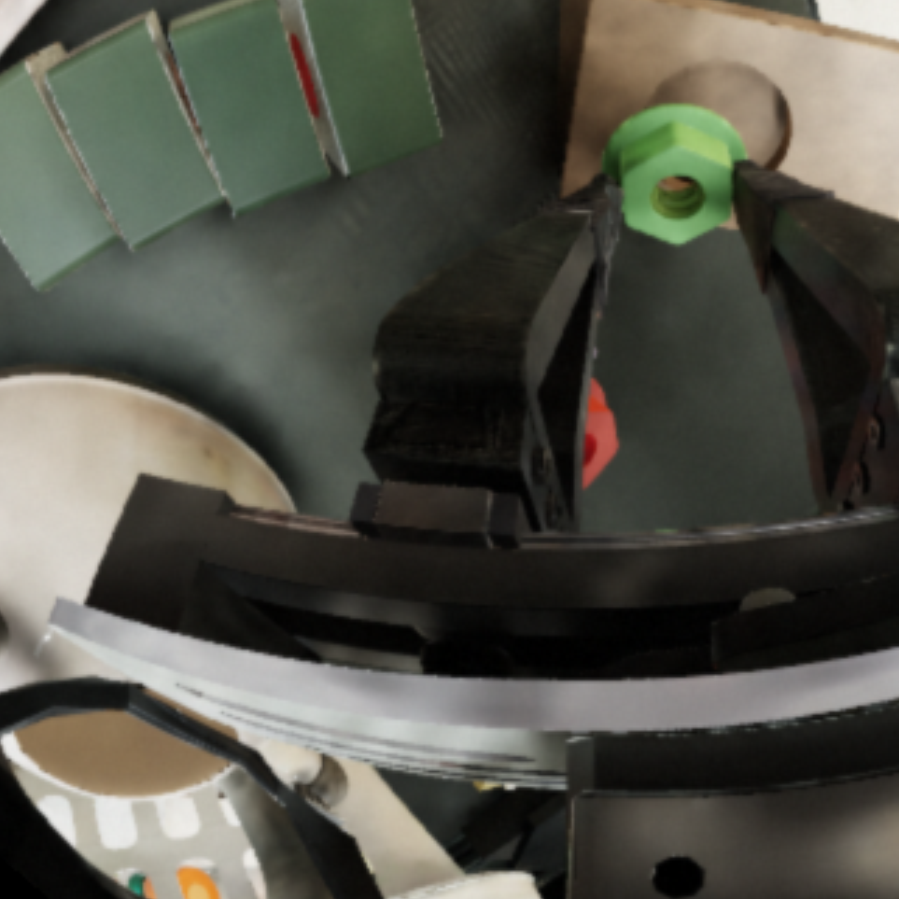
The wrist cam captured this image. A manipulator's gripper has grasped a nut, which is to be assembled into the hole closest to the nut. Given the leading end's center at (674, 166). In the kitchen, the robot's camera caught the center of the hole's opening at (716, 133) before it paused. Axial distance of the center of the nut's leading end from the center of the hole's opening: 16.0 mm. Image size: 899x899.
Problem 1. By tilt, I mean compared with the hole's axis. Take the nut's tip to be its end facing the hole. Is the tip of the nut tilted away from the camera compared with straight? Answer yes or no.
no
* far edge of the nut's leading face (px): (683, 222)
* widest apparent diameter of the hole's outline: 153 px
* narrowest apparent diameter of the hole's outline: 138 px
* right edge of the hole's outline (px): (791, 121)
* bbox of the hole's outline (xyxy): [639, 59, 792, 200]
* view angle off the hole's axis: 25°
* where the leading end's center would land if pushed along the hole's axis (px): (671, 138)
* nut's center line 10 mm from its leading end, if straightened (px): (675, 186)
